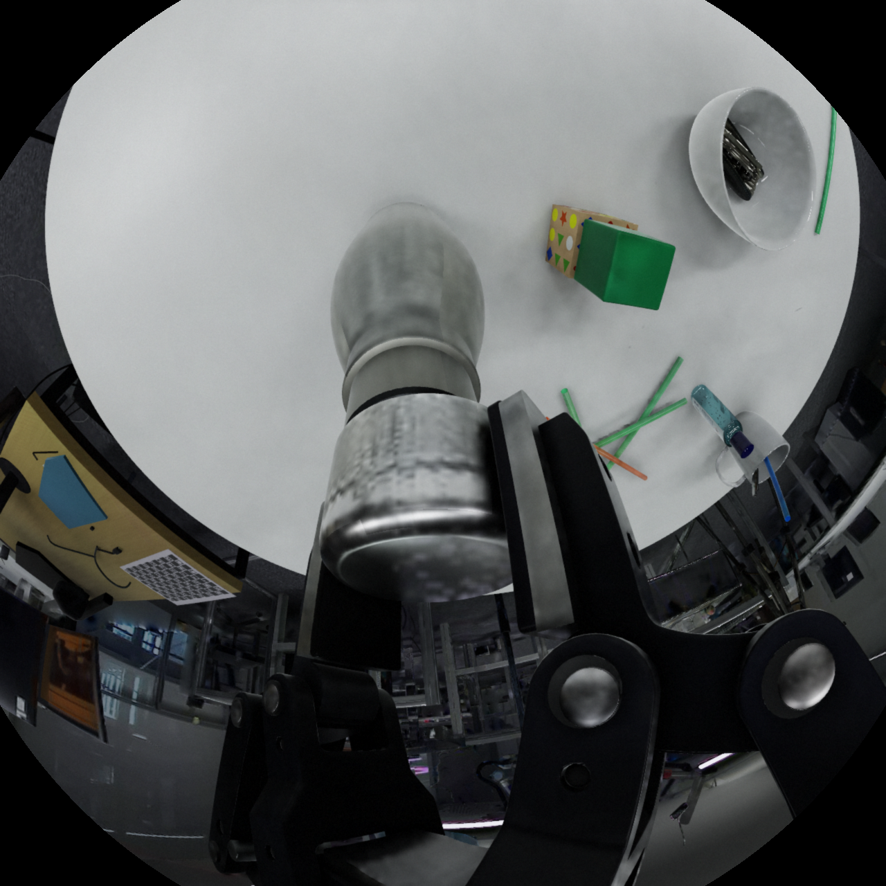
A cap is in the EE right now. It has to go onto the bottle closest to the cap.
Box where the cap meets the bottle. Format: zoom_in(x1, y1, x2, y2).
zoom_in(270, 340, 590, 660)
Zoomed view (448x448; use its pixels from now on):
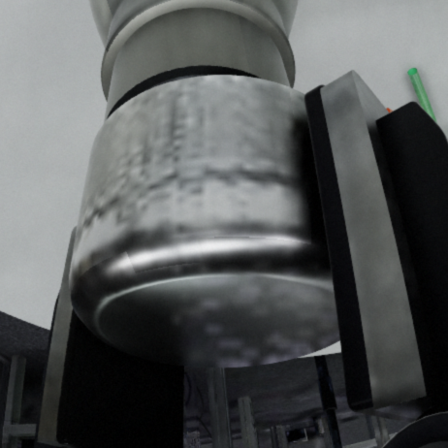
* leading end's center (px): [220, 167]
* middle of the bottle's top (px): [202, 150]
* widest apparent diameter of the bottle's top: 204 px
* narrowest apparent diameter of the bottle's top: 151 px
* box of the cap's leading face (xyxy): [92, 67, 346, 235]
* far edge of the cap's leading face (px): [225, 235]
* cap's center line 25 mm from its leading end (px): [224, 322]
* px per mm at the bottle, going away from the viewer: 4.6
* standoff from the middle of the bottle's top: 4 mm
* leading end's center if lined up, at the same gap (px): [203, 167]
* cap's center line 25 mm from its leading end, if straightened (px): [235, 313]
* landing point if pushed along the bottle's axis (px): [218, 151]
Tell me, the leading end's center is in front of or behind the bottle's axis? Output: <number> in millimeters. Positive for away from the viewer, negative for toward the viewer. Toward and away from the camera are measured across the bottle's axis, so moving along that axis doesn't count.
0
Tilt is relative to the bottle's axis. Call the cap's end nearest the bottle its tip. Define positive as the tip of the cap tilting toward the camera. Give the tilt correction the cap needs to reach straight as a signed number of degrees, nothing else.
-5
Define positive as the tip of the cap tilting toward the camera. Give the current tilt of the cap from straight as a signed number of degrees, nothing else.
5
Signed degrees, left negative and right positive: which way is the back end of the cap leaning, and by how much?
-3°
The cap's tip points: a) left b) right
b
